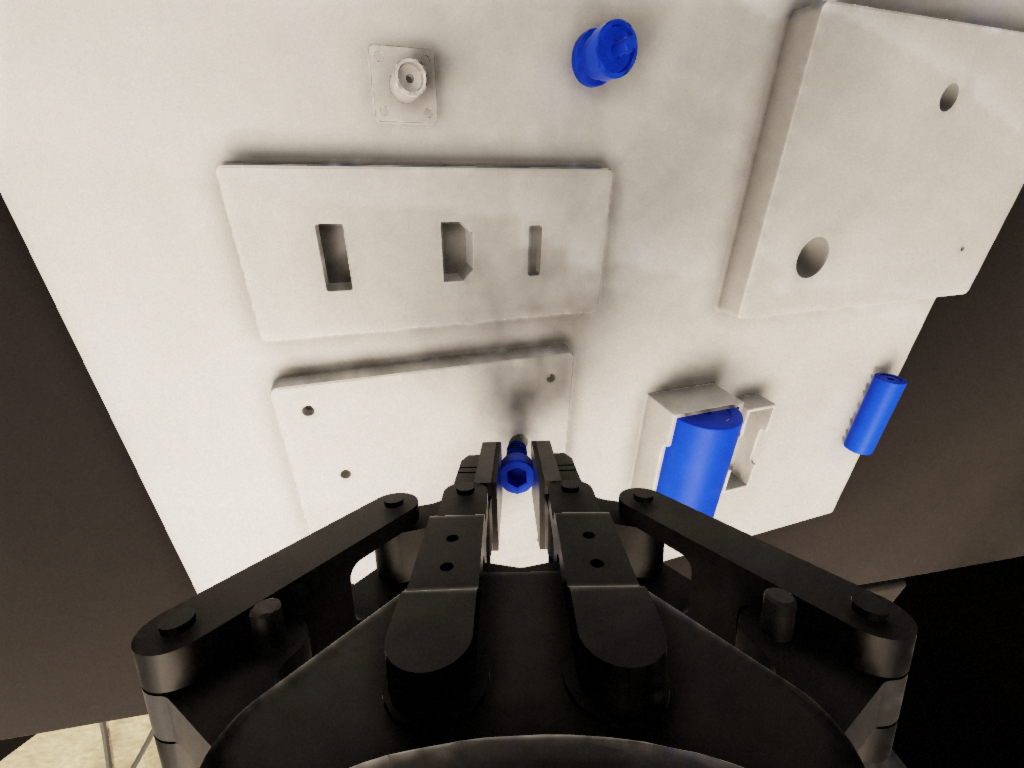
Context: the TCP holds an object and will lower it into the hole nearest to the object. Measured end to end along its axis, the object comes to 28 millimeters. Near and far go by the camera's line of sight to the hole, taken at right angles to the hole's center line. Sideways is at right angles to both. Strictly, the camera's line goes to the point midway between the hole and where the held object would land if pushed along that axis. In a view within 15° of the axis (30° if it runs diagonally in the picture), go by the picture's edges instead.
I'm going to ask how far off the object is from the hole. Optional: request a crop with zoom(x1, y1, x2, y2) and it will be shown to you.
zoom(490, 390, 600, 500)
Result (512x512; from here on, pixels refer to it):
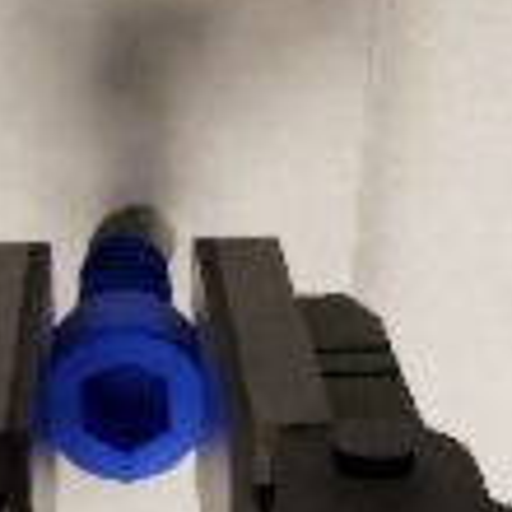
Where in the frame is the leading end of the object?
[124, 277]
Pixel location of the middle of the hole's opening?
[133, 247]
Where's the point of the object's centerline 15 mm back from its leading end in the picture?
[124, 340]
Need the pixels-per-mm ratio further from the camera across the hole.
8.4
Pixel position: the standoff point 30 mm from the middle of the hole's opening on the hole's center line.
[256, 460]
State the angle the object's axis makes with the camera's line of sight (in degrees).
20.1
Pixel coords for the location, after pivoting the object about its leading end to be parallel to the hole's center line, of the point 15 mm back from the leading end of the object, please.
[182, 380]
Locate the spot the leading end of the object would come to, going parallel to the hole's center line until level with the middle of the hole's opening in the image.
[110, 251]
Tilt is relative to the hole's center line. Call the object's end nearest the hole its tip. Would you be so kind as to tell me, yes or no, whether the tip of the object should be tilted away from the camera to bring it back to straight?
No
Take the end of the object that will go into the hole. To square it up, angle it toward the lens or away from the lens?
Toward the lens
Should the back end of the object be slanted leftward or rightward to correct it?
It should be slanted rightward.
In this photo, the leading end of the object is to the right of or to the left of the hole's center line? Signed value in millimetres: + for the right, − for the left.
-2
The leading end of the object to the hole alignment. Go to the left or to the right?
Right
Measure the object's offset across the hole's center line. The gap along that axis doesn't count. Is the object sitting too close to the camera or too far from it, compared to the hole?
Too close
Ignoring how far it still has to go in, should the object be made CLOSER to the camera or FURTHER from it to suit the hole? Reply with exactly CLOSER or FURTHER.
FURTHER
